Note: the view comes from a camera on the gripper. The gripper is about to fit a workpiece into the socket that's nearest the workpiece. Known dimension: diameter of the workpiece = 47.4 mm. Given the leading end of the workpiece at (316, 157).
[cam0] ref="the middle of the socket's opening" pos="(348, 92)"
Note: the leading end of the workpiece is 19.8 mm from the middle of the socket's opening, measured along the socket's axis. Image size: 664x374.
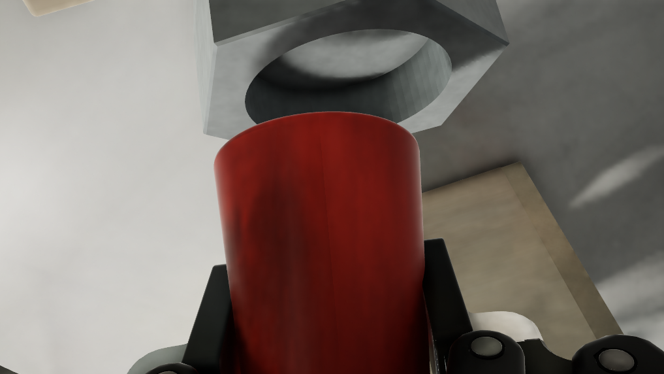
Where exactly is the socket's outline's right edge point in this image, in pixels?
(451, 72)
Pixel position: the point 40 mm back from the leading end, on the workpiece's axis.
(332, 330)
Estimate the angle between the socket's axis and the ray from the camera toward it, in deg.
61°
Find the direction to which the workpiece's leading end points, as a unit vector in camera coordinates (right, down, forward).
[-0.09, -0.93, 0.36]
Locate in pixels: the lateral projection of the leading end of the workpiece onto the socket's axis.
(363, 162)
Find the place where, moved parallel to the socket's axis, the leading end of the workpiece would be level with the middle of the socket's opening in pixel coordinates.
(303, 84)
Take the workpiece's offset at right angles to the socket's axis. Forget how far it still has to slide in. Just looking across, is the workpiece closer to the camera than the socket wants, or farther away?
closer
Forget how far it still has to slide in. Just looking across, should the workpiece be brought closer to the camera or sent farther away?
farther away
